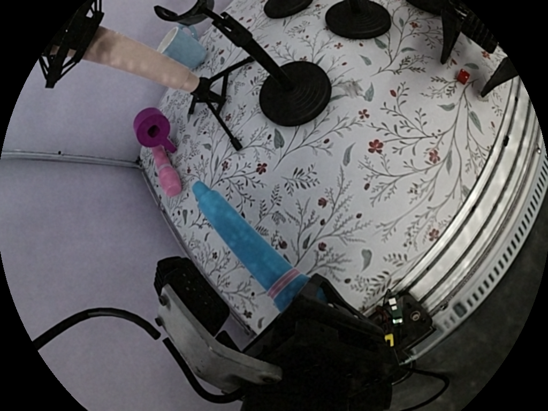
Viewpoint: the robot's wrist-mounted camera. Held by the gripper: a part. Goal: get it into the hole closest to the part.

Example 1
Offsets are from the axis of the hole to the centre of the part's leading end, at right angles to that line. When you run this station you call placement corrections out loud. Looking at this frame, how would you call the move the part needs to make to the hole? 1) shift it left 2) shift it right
1
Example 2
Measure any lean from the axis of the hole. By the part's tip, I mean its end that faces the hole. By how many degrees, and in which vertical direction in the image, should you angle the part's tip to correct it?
7° up
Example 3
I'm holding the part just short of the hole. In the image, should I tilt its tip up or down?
Up
